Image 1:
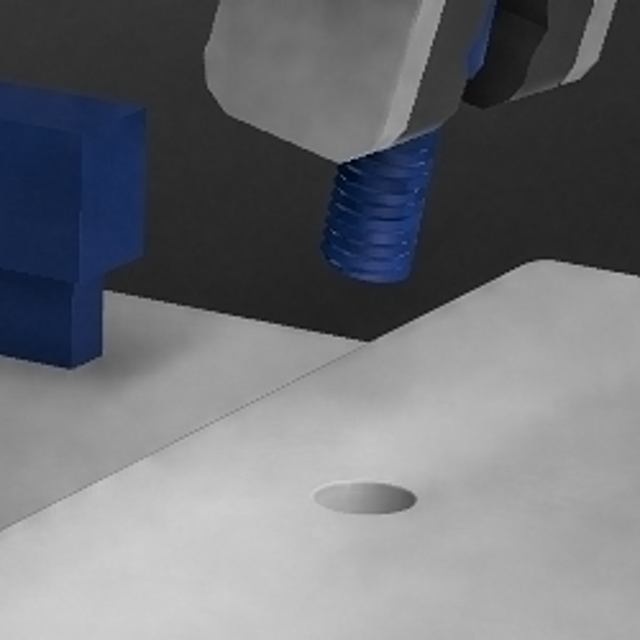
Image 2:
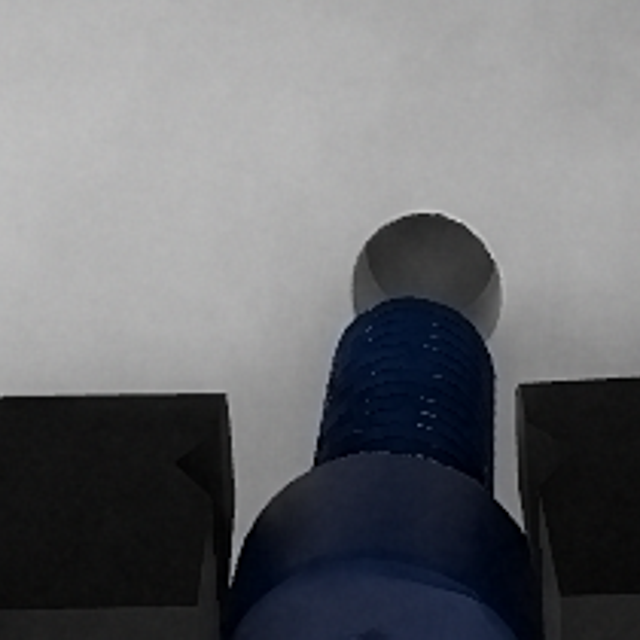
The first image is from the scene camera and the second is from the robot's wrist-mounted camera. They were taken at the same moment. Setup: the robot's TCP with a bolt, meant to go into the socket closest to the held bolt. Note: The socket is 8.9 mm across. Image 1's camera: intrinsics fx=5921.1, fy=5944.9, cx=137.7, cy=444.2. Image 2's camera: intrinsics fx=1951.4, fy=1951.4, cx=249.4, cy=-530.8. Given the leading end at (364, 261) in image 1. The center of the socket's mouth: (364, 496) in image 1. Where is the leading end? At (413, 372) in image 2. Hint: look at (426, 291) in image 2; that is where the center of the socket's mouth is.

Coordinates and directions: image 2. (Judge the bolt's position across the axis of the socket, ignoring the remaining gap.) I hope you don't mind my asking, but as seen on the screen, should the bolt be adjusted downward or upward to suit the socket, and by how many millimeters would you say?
Downward, 0.6 mm

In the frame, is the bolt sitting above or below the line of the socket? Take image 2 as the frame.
Above

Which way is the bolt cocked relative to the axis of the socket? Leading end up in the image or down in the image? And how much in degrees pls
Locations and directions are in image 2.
Up, 12°

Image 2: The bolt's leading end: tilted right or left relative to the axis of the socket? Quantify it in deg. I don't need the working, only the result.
Right, 1°

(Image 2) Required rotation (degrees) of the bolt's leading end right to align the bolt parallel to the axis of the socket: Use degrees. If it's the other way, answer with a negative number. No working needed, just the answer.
-1
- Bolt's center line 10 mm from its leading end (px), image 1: (386, 158)
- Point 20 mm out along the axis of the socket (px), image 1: (371, 280)
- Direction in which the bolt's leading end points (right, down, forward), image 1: [-0.17, 0.89, 0.43]
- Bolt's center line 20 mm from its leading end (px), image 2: (391, 604)
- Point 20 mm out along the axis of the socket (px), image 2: (418, 377)
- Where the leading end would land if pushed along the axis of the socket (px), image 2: (422, 280)
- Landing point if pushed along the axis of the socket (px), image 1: (357, 496)
